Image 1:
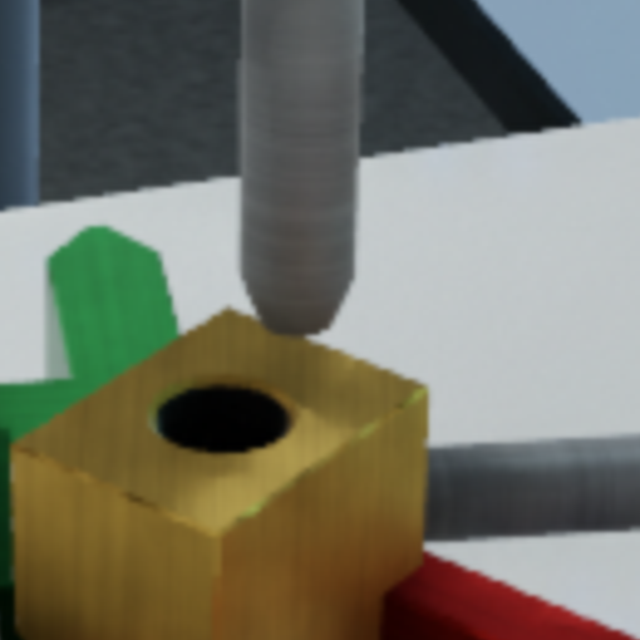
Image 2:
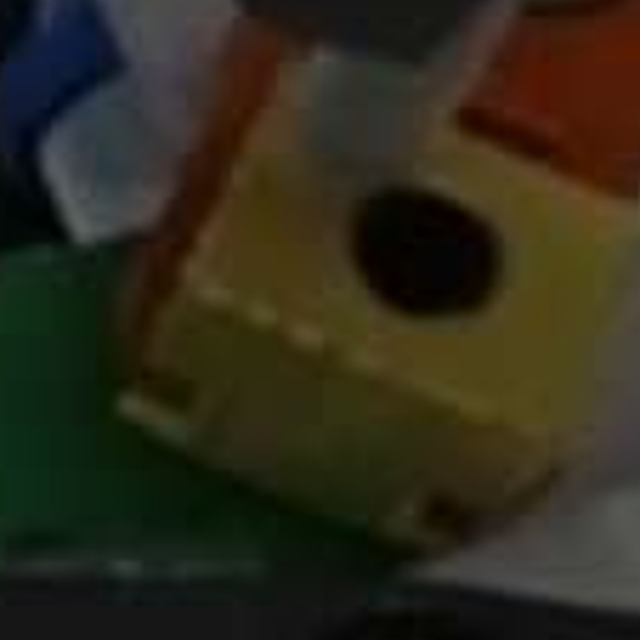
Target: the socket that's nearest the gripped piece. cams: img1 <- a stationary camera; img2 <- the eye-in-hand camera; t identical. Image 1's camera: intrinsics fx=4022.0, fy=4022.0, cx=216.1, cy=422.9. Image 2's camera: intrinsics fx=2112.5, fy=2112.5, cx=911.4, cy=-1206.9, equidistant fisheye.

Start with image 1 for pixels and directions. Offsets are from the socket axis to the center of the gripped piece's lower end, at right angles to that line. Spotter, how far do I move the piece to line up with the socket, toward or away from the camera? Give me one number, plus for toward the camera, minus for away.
+5 mm
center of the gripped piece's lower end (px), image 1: [296, 321]
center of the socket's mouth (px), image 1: [221, 414]
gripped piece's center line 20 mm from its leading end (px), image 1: [301, 58]
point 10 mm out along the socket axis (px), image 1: [224, 288]
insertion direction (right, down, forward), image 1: [-0.02, 0.85, 0.53]
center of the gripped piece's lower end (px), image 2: [344, 156]
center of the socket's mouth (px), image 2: [425, 250]
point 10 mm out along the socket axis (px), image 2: [471, 182]
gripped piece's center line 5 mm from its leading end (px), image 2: [363, 120]
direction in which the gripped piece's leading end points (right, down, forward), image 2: [-0.40, 0.84, 0.36]
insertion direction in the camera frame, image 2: [-0.41, 0.85, 0.34]
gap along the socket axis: 5 mm
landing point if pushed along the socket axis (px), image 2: [326, 189]
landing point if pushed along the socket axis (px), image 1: [294, 380]
